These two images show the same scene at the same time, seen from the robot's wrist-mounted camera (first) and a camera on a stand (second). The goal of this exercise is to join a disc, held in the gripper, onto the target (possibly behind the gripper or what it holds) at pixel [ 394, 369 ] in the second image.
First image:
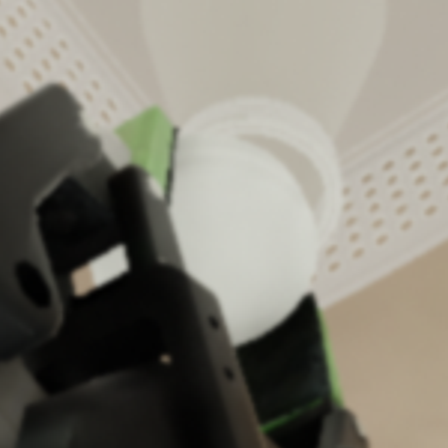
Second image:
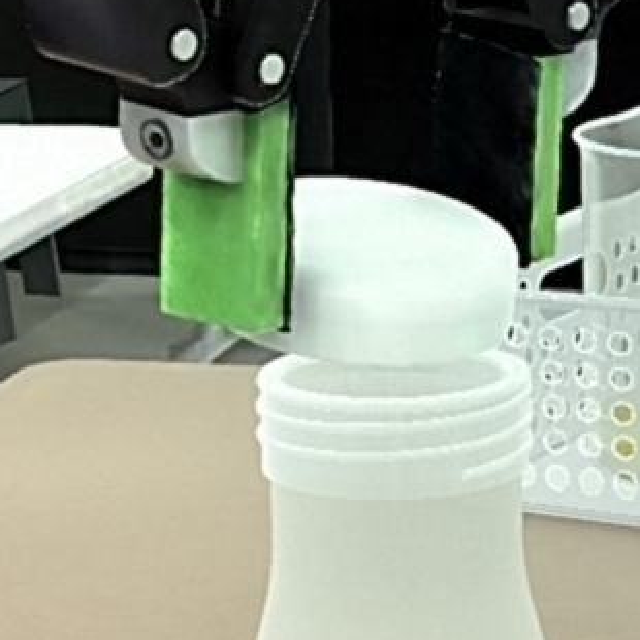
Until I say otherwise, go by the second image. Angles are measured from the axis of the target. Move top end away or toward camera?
away
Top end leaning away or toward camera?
toward
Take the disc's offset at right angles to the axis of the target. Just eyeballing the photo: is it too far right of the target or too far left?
It's too far left.
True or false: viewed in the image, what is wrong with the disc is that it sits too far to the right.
False
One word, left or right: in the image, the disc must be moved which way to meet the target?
right
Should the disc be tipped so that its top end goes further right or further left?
left
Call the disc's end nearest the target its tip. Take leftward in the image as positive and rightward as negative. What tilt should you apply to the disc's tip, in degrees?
-7°
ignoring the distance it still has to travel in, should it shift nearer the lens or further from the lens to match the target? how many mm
nearer the lens, 10.8 mm
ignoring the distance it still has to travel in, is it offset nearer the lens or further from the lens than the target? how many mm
further from the lens, 10.8 mm
